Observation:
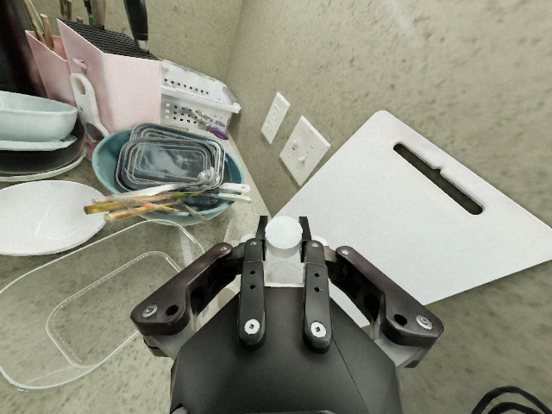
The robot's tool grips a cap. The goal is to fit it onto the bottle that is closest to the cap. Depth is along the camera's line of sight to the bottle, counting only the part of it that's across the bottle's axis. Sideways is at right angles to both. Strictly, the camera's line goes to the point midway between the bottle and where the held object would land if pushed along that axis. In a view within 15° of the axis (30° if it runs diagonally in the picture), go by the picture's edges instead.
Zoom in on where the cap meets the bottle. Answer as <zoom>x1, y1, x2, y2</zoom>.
<zoom>220, 200, 320, 300</zoom>
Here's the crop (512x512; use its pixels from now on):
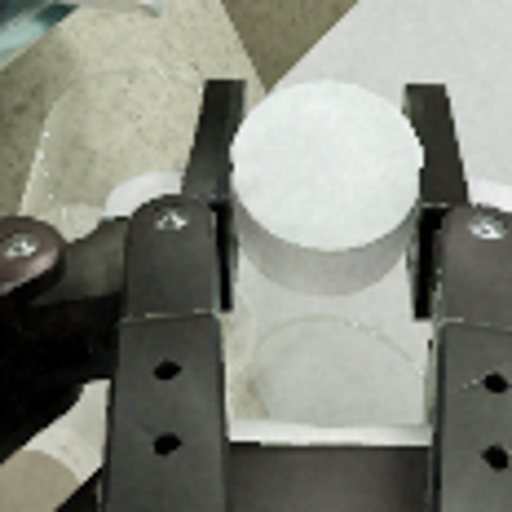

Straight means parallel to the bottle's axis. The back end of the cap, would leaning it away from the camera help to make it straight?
Yes

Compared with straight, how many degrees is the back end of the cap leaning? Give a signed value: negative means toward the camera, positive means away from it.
-22°

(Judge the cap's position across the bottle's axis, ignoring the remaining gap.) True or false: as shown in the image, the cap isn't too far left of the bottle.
True

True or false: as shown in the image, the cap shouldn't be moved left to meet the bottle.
False

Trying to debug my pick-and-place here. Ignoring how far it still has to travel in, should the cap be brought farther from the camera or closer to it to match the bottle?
Closer

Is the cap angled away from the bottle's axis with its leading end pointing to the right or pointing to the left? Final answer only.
right
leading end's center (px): (323, 210)
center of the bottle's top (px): (200, 317)
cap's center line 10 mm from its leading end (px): (325, 181)
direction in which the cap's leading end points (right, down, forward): [0.00, 0.61, 0.79]
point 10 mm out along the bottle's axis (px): (221, 293)
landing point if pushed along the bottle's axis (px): (231, 310)
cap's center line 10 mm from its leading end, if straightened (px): (352, 178)
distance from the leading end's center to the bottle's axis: 6.9 mm
